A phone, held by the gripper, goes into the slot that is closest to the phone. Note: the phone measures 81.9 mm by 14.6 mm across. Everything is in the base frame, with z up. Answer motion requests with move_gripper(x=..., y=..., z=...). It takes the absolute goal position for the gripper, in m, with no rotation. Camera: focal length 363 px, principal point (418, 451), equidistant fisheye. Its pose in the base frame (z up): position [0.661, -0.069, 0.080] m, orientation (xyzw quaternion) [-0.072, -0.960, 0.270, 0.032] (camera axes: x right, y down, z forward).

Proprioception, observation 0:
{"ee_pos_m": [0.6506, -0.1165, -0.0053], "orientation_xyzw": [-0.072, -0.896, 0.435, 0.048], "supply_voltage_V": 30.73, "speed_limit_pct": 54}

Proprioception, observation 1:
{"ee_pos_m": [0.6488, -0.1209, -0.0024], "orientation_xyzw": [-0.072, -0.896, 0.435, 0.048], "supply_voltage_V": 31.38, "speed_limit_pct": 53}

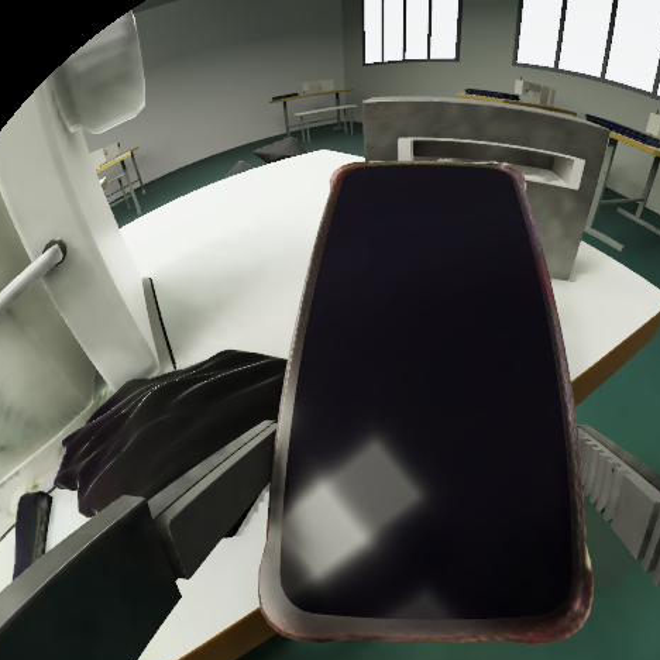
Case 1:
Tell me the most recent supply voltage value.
31.38 V
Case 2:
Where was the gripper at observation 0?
[0.6506, -0.1165, -0.0053]
